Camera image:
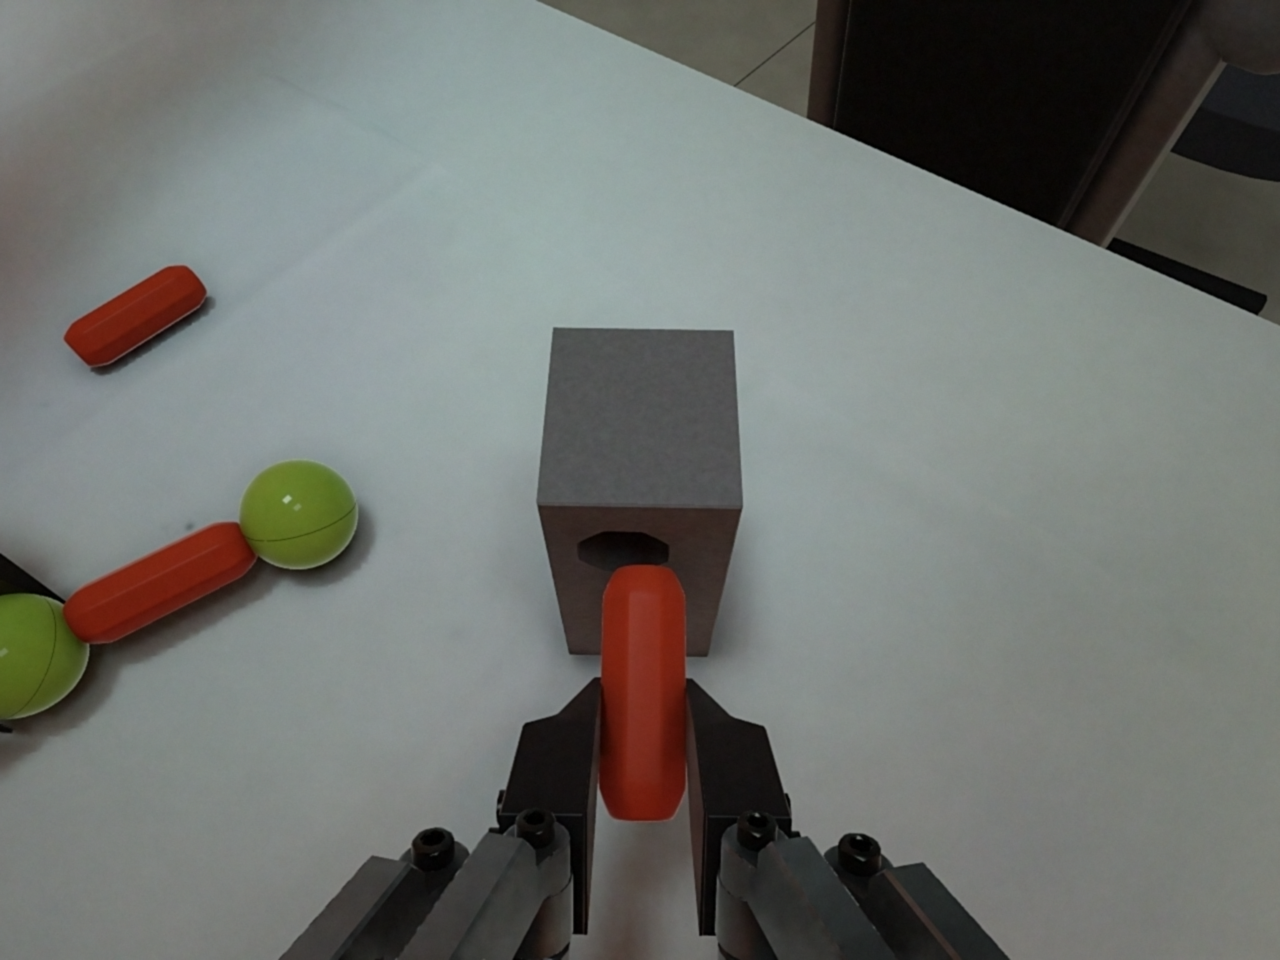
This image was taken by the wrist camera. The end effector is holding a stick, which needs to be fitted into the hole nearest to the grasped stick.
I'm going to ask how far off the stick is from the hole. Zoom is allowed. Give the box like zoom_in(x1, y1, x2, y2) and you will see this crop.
zoom_in(440, 340, 960, 860)
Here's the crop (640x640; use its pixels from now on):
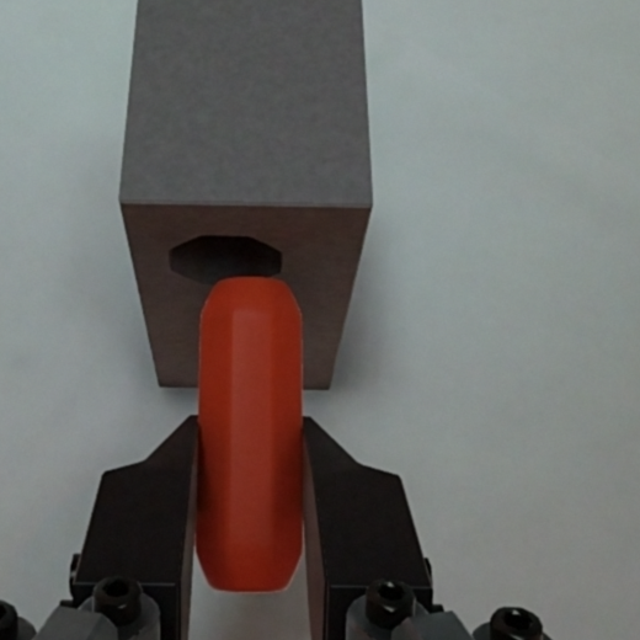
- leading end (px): (251, 283)
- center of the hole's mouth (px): (225, 261)
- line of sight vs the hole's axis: 64°
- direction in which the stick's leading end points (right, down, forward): [0.01, -0.95, 0.32]
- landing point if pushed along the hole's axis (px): (252, 247)
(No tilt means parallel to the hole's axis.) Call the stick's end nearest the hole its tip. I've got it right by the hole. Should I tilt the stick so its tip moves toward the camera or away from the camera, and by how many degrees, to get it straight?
Tip away from the camera, 12°
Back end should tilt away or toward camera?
toward
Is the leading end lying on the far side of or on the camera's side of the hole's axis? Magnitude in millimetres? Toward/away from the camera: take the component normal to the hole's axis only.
6.1 mm to the camera's side
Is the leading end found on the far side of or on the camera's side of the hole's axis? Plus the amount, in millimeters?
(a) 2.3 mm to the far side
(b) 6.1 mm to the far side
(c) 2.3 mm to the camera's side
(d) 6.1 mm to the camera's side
d
